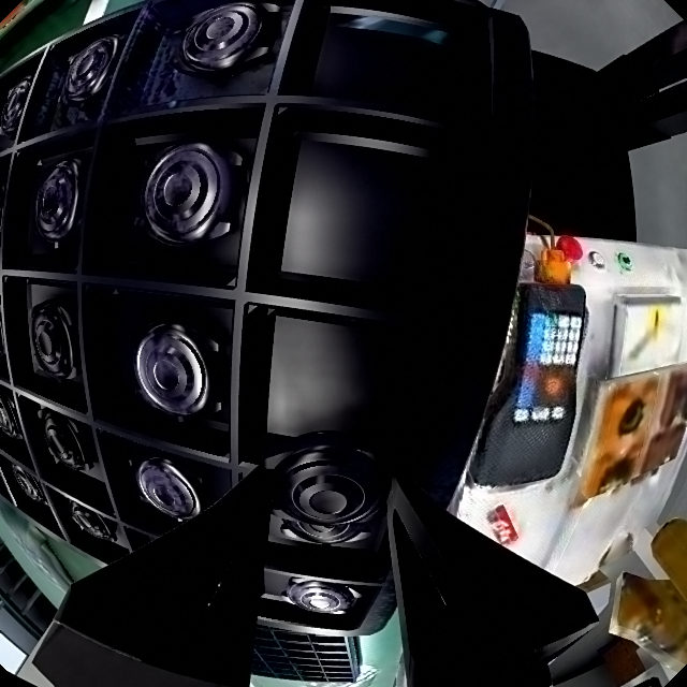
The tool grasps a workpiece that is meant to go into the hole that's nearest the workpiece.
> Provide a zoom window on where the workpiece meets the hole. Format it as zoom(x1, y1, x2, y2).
zoom(210, 200, 600, 590)
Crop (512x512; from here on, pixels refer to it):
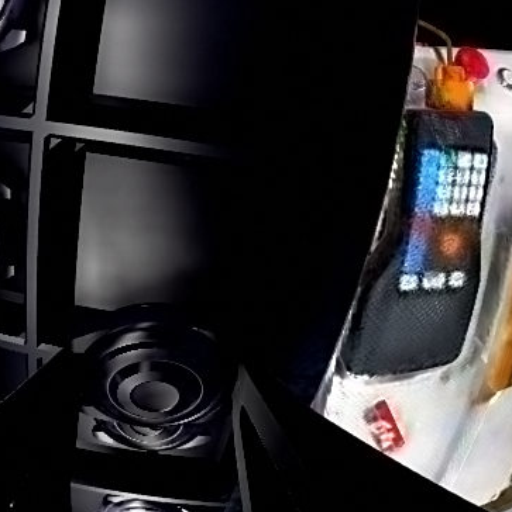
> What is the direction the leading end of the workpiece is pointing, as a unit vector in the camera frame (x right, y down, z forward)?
[-0.02, -0.39, 0.92]
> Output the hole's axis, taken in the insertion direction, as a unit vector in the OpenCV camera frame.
[0.04, -0.25, 0.97]
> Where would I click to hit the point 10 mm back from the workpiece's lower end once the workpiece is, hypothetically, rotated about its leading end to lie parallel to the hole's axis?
(152, 384)
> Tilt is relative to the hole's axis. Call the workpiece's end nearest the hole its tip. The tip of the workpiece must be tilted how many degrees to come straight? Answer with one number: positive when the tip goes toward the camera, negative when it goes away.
-8°
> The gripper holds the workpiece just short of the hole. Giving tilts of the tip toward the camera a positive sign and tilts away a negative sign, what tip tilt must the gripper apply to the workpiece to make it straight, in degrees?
-8°
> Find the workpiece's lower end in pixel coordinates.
(156, 359)
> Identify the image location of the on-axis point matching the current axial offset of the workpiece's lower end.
(171, 287)
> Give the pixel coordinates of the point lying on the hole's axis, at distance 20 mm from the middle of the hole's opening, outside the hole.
(168, 319)
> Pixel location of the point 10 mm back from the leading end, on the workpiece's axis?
(155, 388)
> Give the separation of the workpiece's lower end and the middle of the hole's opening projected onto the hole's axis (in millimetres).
6
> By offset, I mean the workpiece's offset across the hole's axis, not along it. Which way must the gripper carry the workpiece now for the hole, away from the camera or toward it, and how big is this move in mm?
Toward the camera, 22 mm.
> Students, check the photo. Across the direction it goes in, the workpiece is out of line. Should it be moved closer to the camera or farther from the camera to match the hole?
Closer
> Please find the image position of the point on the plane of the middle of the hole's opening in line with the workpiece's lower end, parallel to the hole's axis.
(157, 345)
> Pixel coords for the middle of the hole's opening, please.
(172, 275)
